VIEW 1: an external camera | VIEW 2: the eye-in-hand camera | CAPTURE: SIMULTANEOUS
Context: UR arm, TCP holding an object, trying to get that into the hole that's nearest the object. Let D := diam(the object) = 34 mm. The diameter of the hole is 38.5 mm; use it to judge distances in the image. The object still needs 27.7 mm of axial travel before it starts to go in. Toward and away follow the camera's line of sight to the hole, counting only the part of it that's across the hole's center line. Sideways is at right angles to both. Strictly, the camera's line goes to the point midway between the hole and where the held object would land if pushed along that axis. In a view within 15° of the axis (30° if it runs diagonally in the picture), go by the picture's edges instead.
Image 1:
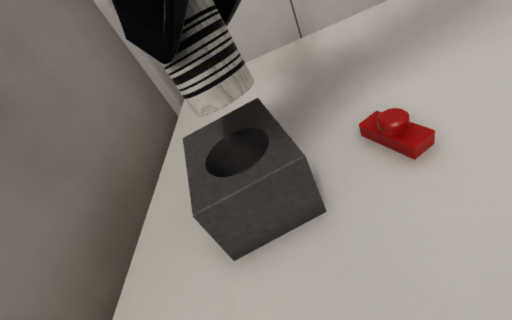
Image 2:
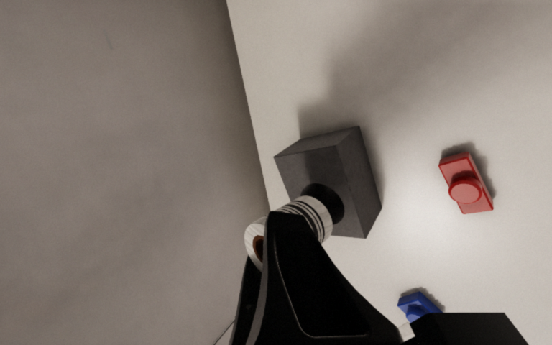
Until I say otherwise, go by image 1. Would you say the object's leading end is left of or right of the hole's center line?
Right
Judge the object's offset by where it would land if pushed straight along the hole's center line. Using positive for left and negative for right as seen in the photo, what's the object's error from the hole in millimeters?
-8 mm
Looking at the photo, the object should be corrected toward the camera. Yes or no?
Yes
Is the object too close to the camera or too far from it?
Too far
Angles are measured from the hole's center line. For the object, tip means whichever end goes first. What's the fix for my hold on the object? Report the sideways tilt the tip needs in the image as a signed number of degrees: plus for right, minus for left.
-2°
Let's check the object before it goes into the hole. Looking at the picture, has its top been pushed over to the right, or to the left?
Left
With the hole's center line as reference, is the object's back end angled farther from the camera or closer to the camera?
Farther
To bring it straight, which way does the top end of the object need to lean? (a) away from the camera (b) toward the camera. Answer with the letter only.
b
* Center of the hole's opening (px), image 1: [236, 150]
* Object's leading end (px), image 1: [224, 97]
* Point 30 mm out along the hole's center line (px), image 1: [209, 105]
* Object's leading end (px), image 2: [310, 218]
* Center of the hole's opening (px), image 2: [321, 204]
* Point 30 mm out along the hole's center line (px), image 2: [302, 226]
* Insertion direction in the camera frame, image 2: [0.58, -0.43, 0.69]
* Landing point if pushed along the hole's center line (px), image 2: [328, 198]
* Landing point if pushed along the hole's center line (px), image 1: [246, 138]
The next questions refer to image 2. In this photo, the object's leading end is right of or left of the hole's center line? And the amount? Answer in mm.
1 mm right
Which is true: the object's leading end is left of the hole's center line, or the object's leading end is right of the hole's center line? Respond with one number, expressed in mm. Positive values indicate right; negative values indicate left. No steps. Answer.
1
